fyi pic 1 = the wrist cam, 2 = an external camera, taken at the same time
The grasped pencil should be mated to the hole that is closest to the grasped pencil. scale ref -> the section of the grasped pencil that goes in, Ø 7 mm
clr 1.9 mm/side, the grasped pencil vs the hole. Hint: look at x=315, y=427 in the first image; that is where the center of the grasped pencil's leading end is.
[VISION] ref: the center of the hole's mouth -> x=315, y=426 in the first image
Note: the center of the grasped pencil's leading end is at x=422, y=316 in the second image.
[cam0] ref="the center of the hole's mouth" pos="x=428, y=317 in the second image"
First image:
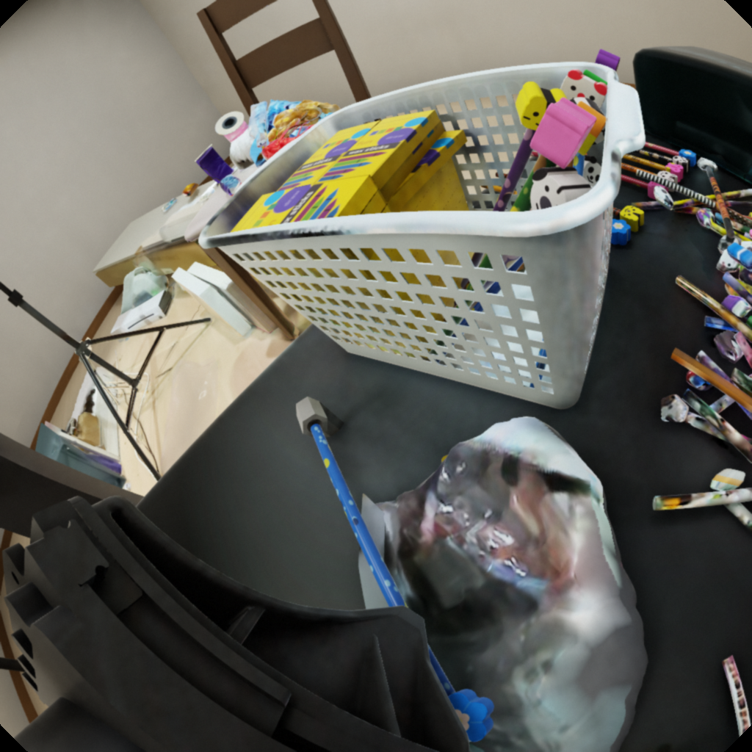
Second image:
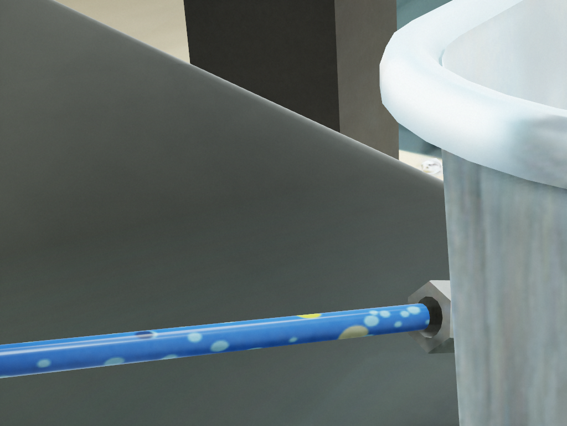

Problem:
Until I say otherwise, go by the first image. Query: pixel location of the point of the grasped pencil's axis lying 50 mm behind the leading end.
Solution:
x=338, y=481

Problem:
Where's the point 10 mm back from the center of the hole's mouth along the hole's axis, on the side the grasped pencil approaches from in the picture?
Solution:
x=318, y=434

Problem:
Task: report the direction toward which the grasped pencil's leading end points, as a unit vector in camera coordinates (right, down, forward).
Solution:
[-0.38, -0.48, 0.79]

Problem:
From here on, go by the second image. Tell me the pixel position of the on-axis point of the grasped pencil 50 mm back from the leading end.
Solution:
x=258, y=334

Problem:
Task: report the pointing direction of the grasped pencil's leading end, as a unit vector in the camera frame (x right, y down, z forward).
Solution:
[0.85, -0.04, 0.52]

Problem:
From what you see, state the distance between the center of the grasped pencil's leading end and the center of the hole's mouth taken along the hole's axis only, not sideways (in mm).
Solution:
2.1 mm

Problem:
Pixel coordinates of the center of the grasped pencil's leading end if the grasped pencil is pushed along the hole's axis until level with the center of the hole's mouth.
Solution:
x=427, y=316

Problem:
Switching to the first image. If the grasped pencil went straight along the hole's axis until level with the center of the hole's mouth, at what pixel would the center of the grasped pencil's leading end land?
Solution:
x=314, y=426

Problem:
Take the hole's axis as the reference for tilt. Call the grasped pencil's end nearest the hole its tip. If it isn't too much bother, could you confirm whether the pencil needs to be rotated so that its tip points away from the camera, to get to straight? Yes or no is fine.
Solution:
Yes

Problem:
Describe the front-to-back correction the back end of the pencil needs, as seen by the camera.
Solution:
Leaning toward the camera
